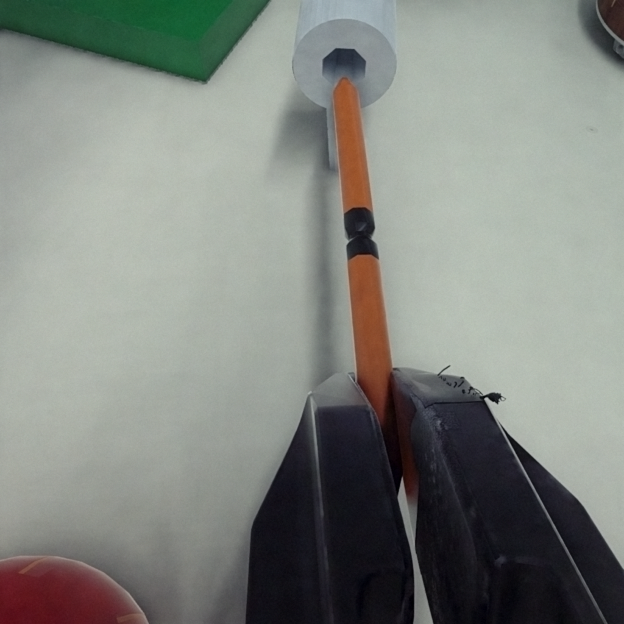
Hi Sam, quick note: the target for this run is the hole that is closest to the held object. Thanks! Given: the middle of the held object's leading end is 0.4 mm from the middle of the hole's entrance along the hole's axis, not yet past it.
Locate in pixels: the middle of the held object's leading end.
(344, 81)

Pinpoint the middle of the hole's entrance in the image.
(343, 68)

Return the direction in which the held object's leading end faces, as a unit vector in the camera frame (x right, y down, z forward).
[-0.03, -0.84, 0.54]

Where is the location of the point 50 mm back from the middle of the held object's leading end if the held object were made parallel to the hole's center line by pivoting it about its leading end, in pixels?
(334, 225)

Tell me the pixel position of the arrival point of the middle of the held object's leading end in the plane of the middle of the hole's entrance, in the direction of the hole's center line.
(344, 80)

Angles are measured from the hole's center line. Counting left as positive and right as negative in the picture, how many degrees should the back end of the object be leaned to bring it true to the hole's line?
6.0°

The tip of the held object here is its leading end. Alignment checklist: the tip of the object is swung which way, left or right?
left

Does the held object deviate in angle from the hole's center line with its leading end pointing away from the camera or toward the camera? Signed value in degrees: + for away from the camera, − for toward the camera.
1.4

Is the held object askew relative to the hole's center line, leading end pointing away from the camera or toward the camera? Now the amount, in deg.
away, 1.4°

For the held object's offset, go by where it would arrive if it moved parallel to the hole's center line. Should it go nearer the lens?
Yes

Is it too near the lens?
No
